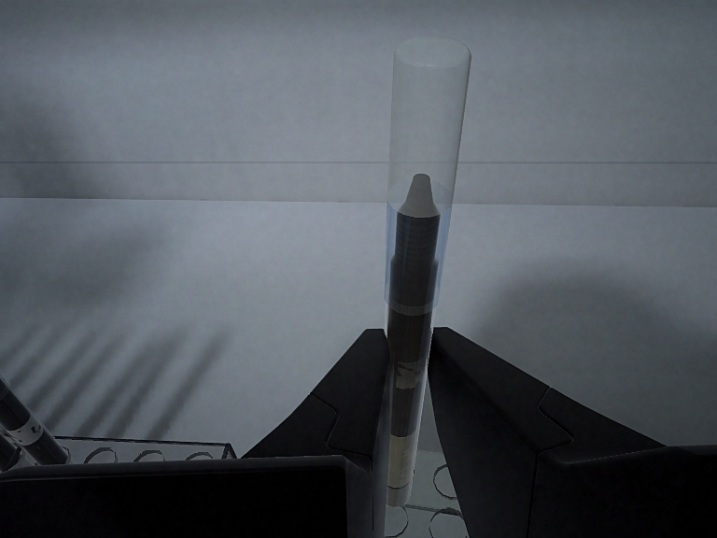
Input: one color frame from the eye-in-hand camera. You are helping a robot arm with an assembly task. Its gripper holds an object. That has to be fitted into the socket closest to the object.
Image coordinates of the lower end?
(394, 492)
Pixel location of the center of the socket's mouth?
(389, 517)
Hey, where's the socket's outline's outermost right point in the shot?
(407, 515)
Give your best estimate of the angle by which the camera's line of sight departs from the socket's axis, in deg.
23.1°
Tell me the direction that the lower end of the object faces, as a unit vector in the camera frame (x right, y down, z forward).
[0.01, 0.72, 0.70]
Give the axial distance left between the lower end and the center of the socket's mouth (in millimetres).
18.3 mm
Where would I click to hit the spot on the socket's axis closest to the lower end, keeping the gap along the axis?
(385, 491)
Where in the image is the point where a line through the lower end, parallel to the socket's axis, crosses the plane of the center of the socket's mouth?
(397, 518)
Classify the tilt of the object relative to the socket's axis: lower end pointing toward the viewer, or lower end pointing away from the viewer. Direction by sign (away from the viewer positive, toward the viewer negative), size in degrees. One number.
2.7
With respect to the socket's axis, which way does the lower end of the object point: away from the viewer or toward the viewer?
Away
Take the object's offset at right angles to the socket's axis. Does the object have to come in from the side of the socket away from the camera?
No
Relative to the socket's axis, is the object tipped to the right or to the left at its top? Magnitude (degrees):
Right, 5.0°
